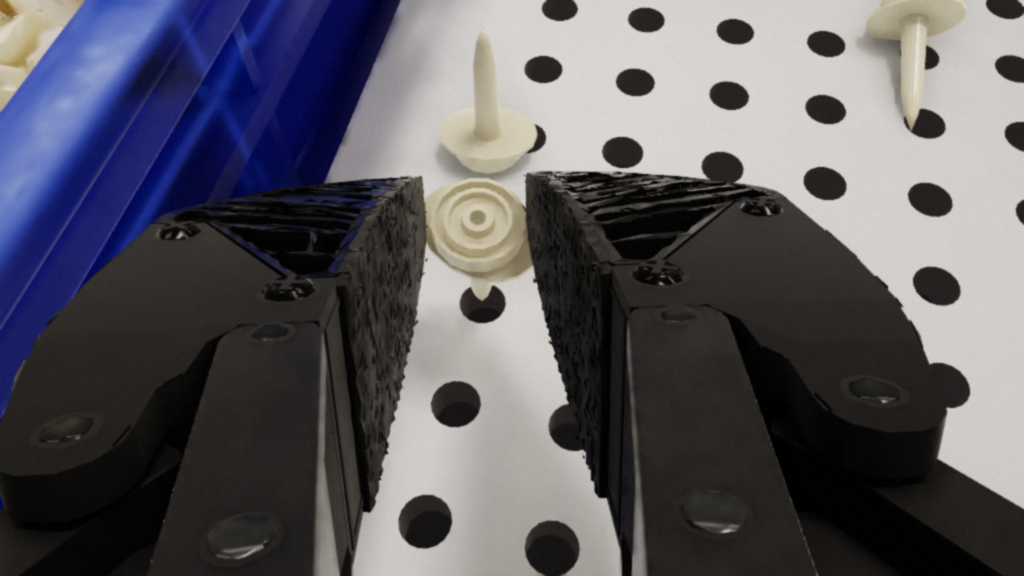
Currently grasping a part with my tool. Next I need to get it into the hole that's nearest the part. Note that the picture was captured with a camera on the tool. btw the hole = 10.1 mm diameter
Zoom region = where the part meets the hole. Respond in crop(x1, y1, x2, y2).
crop(400, 210, 570, 380)
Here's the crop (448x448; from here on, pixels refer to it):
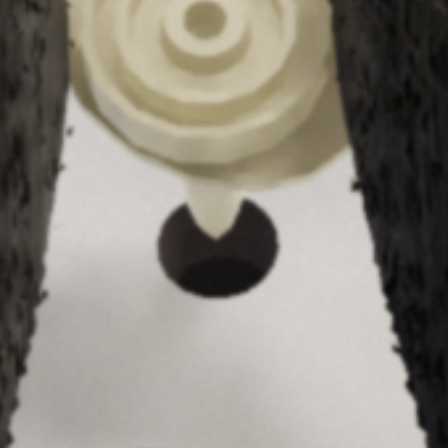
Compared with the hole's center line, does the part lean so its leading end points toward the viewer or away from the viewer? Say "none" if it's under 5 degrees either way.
Away
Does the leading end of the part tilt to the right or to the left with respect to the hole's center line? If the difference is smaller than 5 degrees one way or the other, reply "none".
none
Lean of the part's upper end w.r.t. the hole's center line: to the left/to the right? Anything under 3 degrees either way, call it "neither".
neither
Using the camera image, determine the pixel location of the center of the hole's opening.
x=217, y=245
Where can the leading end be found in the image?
x=216, y=239
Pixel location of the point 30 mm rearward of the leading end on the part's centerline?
x=208, y=77
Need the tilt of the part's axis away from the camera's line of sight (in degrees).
22 degrees
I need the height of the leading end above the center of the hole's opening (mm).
0.8 mm
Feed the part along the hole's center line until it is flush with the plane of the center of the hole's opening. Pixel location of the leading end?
x=217, y=244
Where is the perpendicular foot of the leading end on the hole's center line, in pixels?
x=217, y=240
